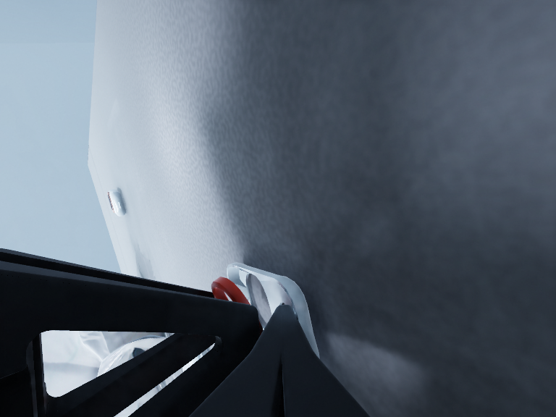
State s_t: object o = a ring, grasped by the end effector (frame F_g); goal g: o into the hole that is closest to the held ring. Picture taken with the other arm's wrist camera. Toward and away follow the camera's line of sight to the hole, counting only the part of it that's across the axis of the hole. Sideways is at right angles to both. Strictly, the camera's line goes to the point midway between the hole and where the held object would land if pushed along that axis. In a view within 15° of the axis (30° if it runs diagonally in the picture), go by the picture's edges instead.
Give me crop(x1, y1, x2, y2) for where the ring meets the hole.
crop(140, 157, 400, 417)
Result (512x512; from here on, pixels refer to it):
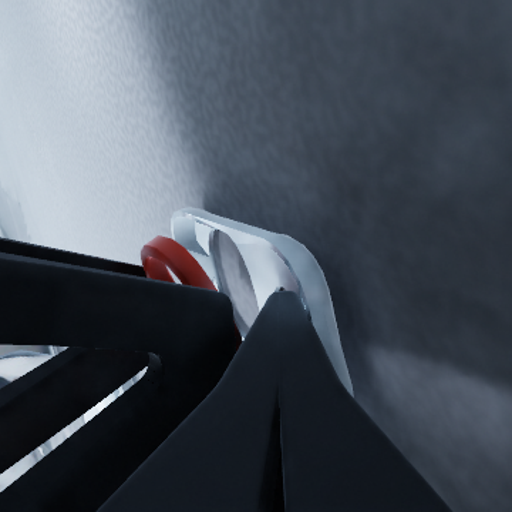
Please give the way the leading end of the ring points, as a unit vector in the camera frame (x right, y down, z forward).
[0.72, -0.46, 0.52]
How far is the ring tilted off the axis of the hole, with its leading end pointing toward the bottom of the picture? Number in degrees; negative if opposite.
-13
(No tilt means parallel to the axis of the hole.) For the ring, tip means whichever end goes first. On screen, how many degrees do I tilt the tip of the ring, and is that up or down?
13°, down
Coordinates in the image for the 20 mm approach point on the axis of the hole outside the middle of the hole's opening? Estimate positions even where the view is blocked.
(143, 362)
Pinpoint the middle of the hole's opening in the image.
(242, 312)
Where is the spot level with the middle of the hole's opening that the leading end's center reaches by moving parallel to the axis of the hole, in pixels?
(230, 284)
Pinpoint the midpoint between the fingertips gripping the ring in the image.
(200, 319)
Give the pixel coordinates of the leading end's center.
(200, 299)
